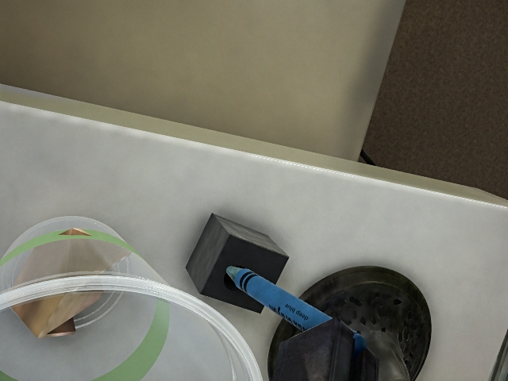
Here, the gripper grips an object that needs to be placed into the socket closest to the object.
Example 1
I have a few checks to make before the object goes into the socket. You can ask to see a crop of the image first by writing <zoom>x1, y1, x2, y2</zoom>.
<zoom>170, 210, 270, 310</zoom>
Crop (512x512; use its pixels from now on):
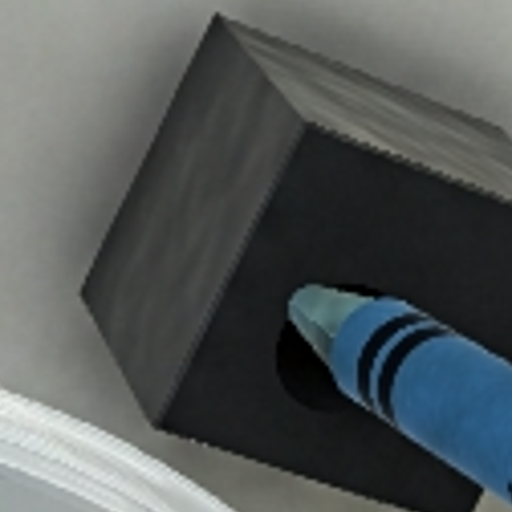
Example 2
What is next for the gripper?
Tilt the object's rear end 8° left and 7° down in the image, pivoting on its leading end. Move the object 5.1 mm right and 7.9 mm down in the image. Then slide it straight in.
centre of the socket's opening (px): (342, 349)
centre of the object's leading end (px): (306, 305)
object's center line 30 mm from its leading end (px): (492, 421)
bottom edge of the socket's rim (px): (342, 412)
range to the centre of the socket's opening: 23.2 cm
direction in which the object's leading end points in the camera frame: [-0.45, -0.13, 0.88]
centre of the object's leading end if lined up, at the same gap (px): (371, 389)
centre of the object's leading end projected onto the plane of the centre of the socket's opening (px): (279, 267)
